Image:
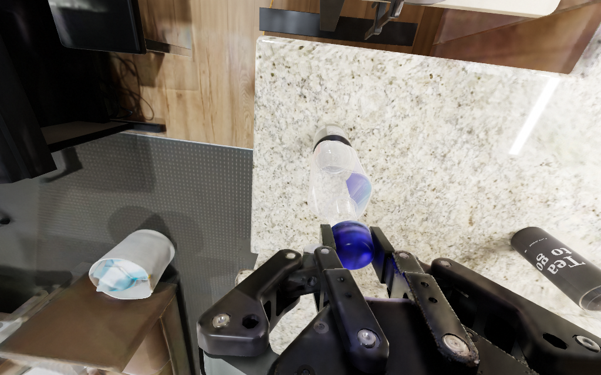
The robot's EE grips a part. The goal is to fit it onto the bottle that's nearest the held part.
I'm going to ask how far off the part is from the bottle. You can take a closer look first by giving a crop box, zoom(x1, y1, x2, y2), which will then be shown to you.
zoom(280, 170, 400, 290)
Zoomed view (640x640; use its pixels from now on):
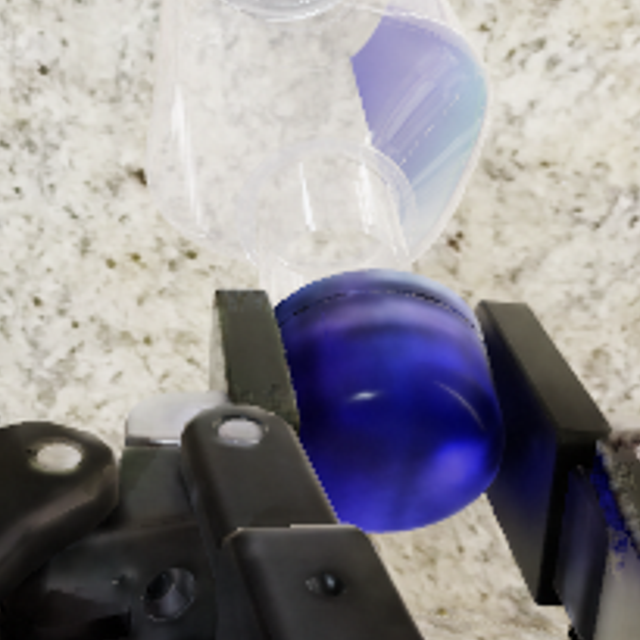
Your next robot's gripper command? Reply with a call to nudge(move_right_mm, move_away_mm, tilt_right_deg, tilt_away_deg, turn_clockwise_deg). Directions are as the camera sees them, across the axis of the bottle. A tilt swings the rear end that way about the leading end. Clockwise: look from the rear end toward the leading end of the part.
nudge(-2.7, 12.4, 0, -9, 0)
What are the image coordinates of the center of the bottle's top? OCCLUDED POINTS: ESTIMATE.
(336, 283)
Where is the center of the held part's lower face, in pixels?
(366, 350)
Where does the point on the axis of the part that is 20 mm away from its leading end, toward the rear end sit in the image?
(387, 471)
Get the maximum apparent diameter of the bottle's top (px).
156 px
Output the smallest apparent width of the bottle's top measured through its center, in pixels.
126 px
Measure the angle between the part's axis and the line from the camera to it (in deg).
47 degrees
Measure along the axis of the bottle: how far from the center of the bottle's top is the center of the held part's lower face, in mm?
34.1 mm
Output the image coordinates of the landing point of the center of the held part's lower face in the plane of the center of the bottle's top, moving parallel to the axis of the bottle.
(341, 218)
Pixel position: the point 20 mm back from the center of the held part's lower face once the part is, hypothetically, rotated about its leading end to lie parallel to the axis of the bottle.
(385, 453)
